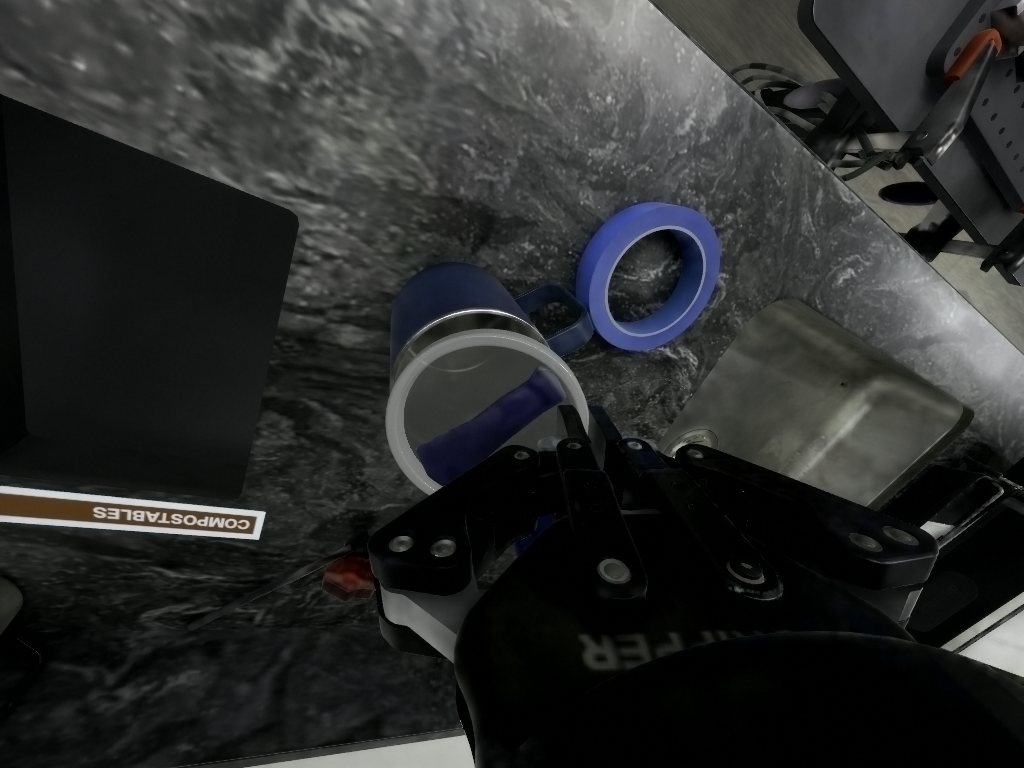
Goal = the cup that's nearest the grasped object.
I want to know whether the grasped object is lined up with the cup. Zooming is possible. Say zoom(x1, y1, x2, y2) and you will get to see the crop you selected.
zoom(350, 220, 720, 590)
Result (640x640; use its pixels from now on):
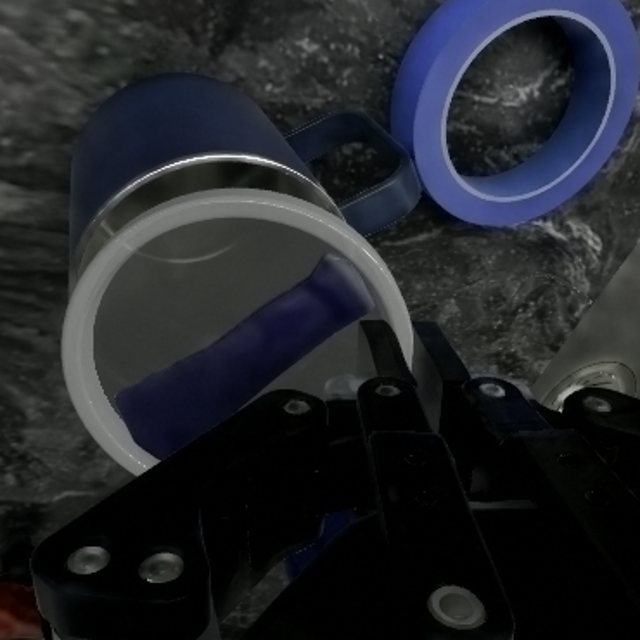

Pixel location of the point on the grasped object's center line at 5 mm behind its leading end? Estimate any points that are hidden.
(239, 361)

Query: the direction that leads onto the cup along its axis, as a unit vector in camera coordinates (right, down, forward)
[-0.25, -0.50, 0.83]

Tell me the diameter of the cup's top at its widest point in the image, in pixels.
294

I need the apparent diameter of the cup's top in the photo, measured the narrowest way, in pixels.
245

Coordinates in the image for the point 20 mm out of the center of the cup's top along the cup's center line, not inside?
(233, 331)

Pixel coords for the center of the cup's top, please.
(220, 293)

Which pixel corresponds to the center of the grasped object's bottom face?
(240, 352)

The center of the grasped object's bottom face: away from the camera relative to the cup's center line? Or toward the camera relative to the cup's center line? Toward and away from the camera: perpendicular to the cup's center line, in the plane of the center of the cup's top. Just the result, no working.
Away

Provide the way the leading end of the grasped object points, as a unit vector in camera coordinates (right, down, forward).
[-0.01, -0.39, 0.92]

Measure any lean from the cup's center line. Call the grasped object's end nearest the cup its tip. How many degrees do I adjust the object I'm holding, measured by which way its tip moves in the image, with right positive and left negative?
-11°

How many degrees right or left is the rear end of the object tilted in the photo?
11° left.

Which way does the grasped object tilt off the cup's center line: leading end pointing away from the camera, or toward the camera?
Away

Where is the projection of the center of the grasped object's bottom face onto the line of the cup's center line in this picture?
(239, 348)

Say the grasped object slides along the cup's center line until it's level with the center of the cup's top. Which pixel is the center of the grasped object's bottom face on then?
(221, 297)
